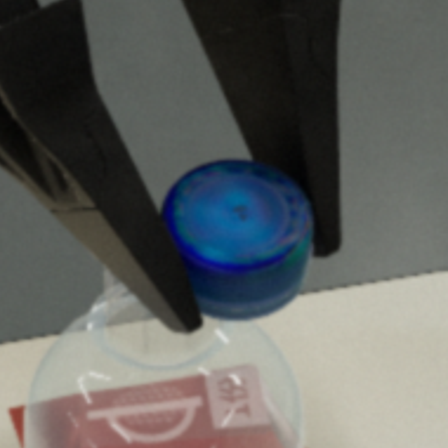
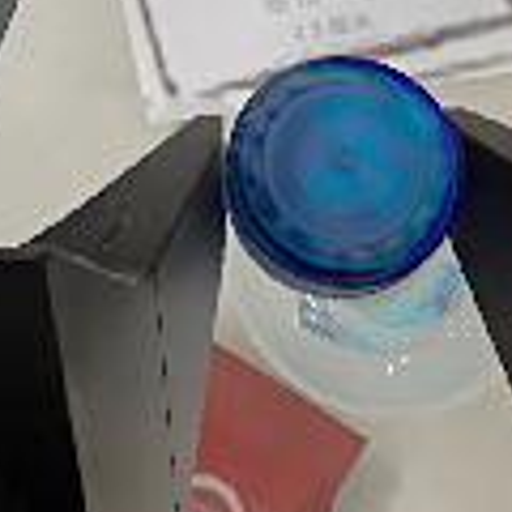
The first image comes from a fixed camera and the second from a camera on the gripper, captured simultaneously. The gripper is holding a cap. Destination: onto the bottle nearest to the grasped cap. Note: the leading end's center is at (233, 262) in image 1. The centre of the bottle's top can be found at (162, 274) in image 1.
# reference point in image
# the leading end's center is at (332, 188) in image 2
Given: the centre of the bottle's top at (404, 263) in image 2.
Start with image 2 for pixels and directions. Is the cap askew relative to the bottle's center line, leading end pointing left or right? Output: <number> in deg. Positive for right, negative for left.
-6
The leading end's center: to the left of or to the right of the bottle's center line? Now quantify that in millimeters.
left, 11 mm
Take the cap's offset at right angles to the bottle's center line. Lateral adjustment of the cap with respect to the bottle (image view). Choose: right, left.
Right
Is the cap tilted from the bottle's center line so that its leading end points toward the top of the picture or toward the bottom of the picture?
down
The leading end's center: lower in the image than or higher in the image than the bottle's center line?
higher
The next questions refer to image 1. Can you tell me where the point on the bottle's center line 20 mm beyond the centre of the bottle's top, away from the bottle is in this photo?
(160, 197)
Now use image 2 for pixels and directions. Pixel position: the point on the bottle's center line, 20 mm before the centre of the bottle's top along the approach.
(421, 278)
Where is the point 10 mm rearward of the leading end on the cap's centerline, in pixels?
(340, 172)
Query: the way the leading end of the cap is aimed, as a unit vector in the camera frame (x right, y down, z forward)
[0.01, 0.34, 0.94]
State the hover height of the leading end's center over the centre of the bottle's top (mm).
6 mm
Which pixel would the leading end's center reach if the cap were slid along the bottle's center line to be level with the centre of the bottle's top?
(331, 189)
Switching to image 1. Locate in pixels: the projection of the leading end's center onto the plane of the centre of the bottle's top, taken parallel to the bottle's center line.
(233, 284)
